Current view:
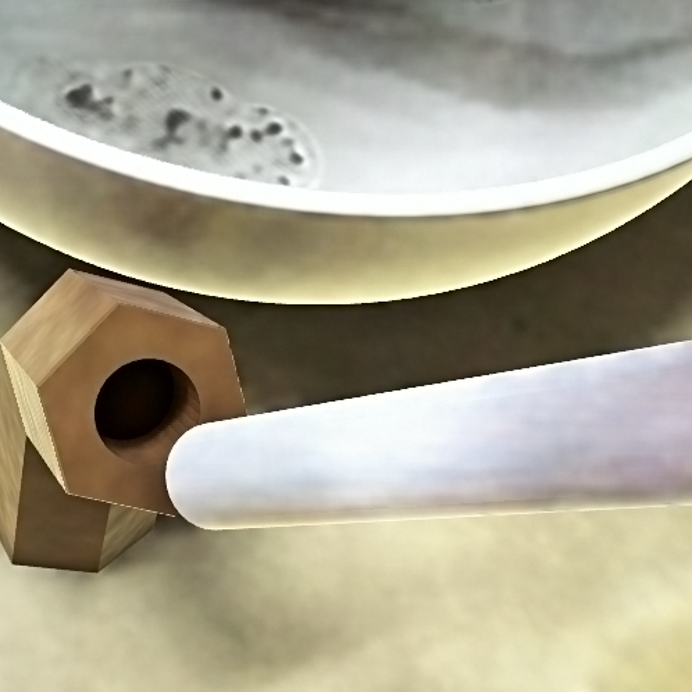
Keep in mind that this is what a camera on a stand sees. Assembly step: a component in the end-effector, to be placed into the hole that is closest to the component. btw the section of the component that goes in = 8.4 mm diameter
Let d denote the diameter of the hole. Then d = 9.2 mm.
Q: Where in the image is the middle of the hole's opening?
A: [147, 412]
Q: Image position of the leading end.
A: [211, 476]
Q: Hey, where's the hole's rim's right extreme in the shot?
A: [200, 409]
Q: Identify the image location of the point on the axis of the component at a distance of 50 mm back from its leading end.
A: [615, 430]
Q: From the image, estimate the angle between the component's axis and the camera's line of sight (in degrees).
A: 26°
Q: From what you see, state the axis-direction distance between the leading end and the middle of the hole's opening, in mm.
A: 14 mm
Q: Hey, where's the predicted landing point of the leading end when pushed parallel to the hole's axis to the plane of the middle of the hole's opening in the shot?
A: [174, 441]
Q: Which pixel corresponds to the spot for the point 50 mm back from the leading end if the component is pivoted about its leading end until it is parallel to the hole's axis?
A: [431, 684]
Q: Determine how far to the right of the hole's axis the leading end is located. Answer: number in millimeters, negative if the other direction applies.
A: +2
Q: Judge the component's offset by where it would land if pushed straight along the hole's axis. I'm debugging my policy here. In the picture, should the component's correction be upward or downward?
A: Upward
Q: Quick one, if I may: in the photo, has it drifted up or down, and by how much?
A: Down, 3 mm
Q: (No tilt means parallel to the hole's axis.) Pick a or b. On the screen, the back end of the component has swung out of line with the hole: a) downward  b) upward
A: b
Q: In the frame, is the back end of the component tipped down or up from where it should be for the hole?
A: up
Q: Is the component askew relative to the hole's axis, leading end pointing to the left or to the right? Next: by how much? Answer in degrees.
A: Left, 13°
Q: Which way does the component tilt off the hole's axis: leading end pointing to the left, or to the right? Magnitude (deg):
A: Left, 13°
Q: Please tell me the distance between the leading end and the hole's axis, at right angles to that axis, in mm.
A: 4 mm
